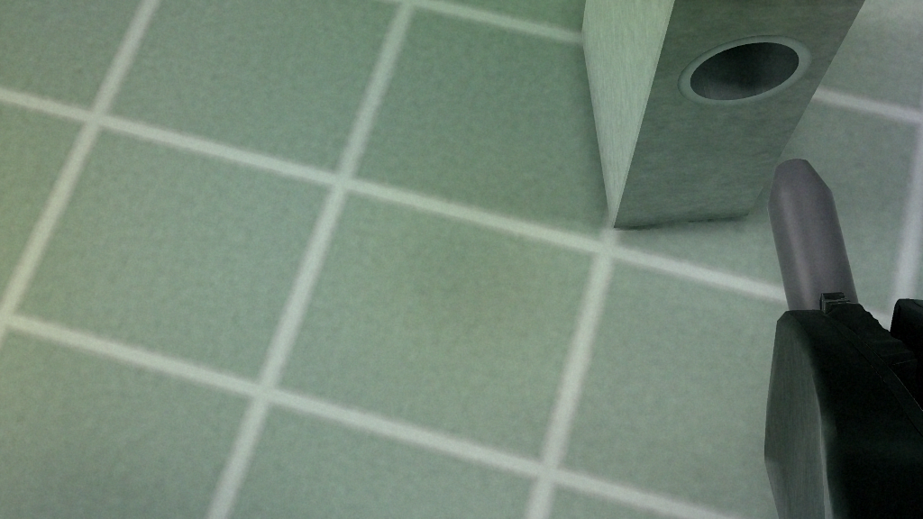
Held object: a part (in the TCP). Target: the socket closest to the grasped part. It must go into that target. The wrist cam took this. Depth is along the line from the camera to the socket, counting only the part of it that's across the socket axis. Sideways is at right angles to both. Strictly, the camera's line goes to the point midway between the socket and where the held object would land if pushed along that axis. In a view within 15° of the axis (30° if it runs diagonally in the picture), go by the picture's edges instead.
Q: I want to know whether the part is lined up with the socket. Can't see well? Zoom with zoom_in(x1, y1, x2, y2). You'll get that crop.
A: zoom_in(543, 0, 923, 380)
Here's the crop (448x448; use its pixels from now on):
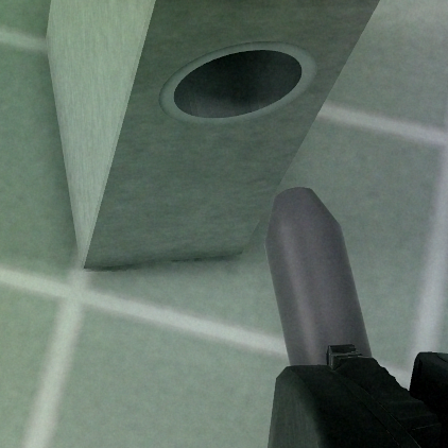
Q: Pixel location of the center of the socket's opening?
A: [237, 85]
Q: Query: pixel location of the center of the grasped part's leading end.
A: [293, 194]
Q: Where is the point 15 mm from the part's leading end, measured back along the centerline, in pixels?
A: [322, 325]
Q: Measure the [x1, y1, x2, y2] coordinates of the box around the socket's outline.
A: [173, 49, 301, 118]
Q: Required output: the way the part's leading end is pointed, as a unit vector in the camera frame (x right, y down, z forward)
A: [-0.09, -0.93, 0.36]
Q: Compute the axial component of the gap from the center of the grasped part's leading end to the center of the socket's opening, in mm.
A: 12.6 mm
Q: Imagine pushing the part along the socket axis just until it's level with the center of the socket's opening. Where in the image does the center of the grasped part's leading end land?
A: [269, 92]
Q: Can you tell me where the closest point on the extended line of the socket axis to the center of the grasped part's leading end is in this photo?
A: [259, 188]
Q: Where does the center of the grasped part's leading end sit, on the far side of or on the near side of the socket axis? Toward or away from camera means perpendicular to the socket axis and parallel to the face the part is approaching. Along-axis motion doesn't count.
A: Far side
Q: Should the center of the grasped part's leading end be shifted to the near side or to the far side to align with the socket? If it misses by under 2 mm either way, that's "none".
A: Near side
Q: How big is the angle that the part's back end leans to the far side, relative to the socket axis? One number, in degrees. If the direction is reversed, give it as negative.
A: 0.7
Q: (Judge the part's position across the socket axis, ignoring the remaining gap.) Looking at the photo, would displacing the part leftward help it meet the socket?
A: Yes
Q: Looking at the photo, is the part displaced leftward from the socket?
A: No
